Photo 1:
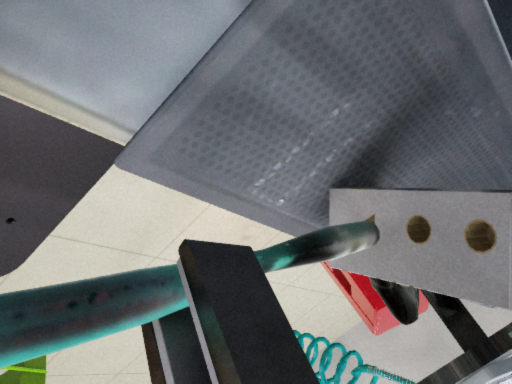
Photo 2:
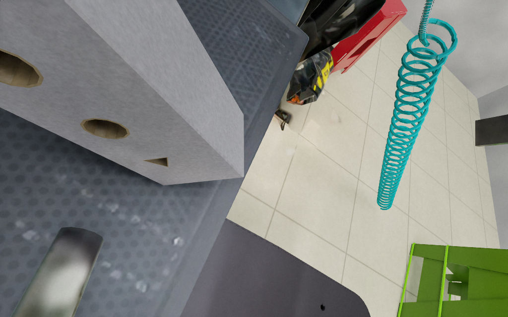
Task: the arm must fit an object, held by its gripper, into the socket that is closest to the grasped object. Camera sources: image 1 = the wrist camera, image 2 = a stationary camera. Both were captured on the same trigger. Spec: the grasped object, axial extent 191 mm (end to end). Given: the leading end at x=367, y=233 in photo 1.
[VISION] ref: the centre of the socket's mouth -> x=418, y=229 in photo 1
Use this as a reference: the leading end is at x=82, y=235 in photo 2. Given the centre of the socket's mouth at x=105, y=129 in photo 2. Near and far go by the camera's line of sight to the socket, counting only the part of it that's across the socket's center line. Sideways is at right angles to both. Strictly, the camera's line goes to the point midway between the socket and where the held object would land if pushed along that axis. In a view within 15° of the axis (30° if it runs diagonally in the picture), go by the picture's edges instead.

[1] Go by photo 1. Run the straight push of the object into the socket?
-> No. Swing the object's rear end 3.7° toward the top of the picture and 18.0° away from the viewer, pivoting on its leading end. Then push it straight in.
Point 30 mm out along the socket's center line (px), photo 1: x=370, y=234
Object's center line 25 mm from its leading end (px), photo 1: x=336, y=241
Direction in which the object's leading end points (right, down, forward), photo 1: [0.63, -0.04, 0.77]
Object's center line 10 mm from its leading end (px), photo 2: x=62, y=274
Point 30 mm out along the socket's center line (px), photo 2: x=84, y=228
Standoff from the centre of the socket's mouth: 32.0 mm
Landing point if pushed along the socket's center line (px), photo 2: x=105, y=129
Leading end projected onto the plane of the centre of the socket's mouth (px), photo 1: x=418, y=229
